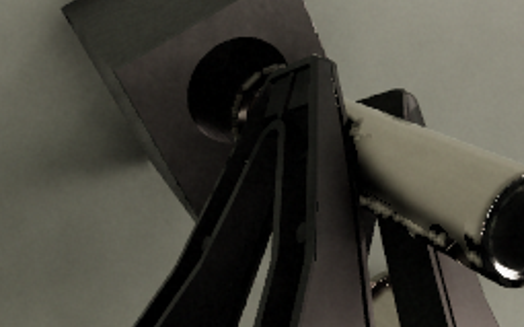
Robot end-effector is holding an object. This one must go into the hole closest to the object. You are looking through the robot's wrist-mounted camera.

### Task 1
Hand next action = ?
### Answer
Swing the object's rear end 3° to the left and 7° toward the bottom of the picture, pivoting on its leading end. Shift the object 3.2 mm to the left and 2.0 mm toward the top of the picture. Then slide it straight in.
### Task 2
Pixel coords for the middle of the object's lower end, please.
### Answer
(273, 112)
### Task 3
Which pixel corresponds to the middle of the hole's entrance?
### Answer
(240, 90)
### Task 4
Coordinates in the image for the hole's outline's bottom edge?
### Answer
(241, 142)
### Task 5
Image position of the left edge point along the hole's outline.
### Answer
(187, 99)
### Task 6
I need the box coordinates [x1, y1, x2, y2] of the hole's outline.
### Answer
[187, 36, 290, 142]
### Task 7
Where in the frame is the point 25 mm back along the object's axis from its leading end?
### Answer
(347, 147)
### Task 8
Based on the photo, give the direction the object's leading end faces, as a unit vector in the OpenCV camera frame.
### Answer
[-0.46, -0.20, 0.86]
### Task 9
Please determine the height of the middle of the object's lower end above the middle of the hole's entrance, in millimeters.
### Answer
8.1
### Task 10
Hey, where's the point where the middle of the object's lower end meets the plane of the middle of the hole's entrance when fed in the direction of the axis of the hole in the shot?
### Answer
(256, 98)
